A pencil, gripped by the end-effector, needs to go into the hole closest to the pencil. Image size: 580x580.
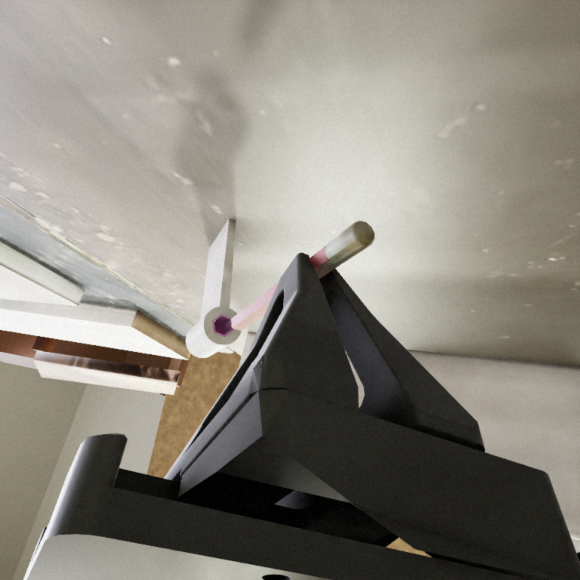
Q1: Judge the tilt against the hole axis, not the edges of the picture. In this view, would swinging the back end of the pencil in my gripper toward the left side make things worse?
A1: No
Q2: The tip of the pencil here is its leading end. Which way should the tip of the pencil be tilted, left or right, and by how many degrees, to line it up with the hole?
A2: Right, 2 degrees
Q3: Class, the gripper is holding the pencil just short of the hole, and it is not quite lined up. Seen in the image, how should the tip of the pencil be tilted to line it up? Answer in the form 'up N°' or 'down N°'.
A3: up 2°
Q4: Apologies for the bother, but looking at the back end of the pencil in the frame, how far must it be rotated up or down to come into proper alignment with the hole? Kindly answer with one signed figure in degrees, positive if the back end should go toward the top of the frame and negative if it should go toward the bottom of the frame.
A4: -2°
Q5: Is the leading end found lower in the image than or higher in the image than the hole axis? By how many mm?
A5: lower, 4.7 mm
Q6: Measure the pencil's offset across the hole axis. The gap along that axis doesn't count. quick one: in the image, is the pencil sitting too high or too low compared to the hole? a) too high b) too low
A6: b
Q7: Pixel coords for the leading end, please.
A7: (232, 326)
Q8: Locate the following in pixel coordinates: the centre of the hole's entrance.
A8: (223, 325)
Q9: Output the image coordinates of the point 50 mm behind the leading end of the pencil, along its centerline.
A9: (270, 299)
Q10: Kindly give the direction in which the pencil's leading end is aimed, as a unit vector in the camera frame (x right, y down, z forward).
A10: [-0.41, 0.29, 0.87]
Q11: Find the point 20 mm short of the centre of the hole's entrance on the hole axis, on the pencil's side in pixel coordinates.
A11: (233, 317)
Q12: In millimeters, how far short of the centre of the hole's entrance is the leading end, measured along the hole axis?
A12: 20.7 mm
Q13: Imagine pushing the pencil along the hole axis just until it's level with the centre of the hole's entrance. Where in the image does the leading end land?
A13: (222, 334)
